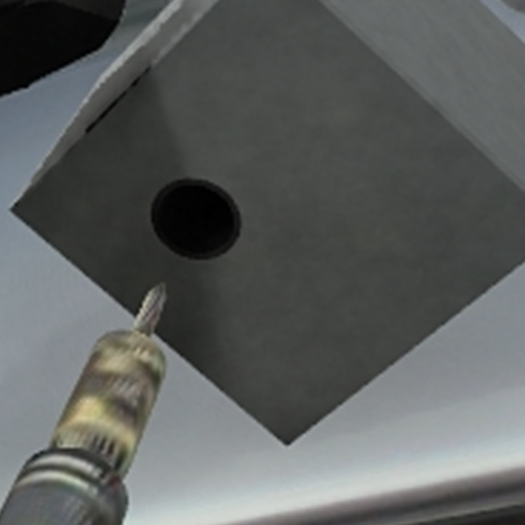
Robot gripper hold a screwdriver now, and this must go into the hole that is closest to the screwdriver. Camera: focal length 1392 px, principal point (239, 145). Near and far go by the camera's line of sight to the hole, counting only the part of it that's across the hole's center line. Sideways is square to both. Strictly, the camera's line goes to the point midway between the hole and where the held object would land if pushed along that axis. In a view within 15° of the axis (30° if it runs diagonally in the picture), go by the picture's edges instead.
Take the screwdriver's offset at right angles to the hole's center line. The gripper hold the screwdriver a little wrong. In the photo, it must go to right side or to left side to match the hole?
Right side
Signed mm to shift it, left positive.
-0.7 mm
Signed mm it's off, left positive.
0.7 mm
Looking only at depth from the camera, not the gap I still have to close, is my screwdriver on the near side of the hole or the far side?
It's on the far side.
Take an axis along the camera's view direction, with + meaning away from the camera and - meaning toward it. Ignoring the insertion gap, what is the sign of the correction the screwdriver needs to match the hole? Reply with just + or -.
-
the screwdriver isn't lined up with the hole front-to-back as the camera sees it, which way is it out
back, away from the camera
